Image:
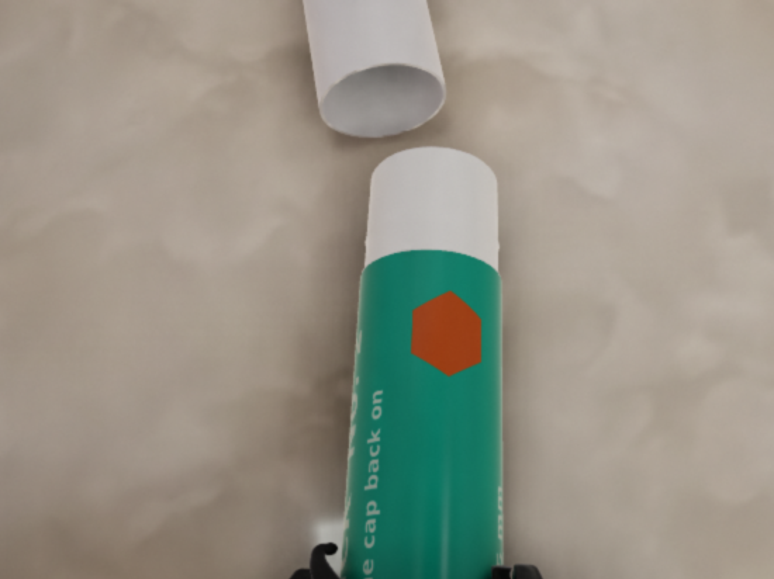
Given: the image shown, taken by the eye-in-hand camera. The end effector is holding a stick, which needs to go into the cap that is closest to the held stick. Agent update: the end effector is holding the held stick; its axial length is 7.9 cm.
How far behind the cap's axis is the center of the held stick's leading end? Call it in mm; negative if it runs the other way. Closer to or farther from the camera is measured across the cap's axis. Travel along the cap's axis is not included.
-3.2
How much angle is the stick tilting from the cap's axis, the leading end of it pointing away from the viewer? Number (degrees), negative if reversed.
6
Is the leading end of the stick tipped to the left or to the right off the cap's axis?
Right
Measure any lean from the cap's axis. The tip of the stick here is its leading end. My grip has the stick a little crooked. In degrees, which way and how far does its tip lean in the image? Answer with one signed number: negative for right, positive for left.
-11°
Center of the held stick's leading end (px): (434, 182)
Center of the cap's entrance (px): (383, 102)
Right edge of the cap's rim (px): (443, 91)
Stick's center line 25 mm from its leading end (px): (429, 345)
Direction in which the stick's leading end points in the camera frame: [0.02, -0.92, 0.39]
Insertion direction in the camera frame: [-0.18, -0.94, 0.29]
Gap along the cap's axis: 16.4 mm
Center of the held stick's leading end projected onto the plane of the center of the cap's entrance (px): (414, 84)
